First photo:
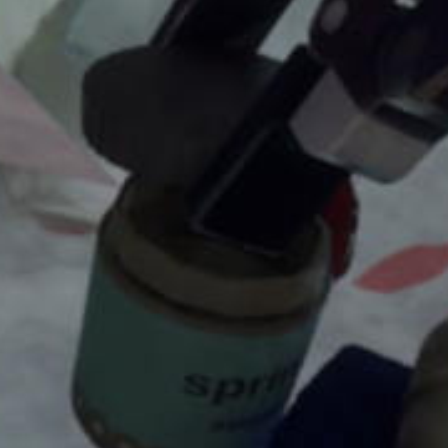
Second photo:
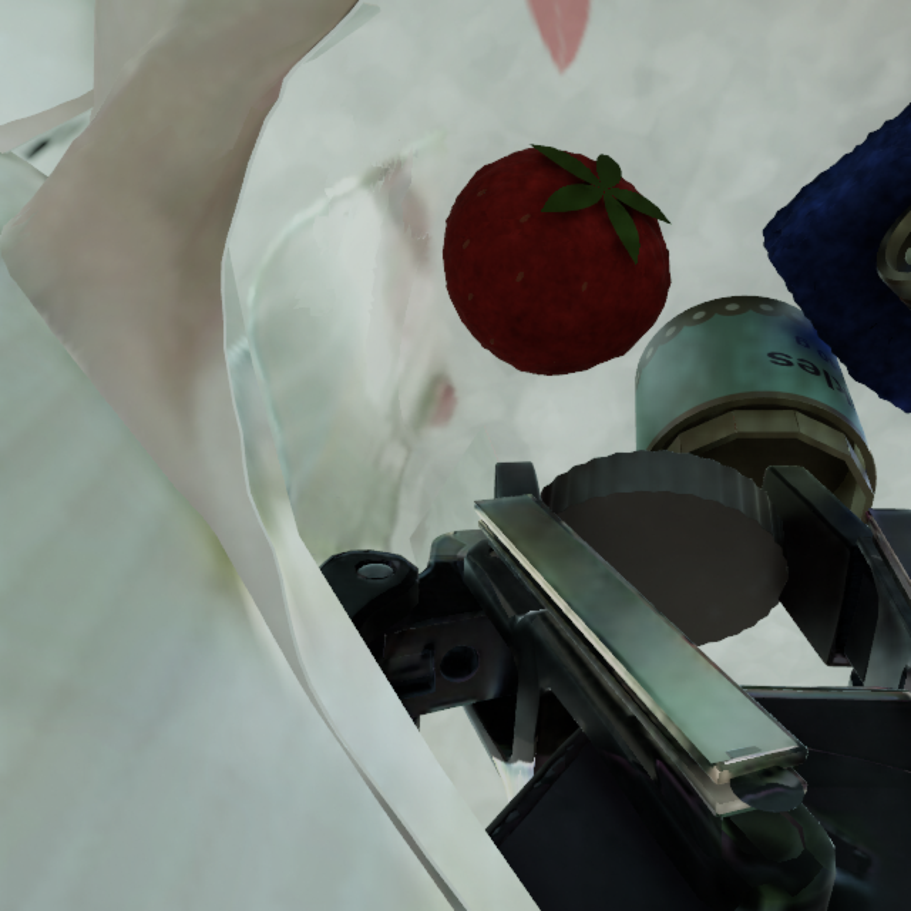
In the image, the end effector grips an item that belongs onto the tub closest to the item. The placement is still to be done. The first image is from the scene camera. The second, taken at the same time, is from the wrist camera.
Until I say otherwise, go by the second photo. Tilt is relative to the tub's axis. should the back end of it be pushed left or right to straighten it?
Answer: right
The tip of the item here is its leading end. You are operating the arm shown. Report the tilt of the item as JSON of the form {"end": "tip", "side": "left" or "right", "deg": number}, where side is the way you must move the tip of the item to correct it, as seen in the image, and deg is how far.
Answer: {"end": "tip", "side": "left", "deg": 2}
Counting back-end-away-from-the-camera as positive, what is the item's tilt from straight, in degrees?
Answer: 7 degrees
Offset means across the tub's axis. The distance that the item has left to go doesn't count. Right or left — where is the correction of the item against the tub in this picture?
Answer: Right
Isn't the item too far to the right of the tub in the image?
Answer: No
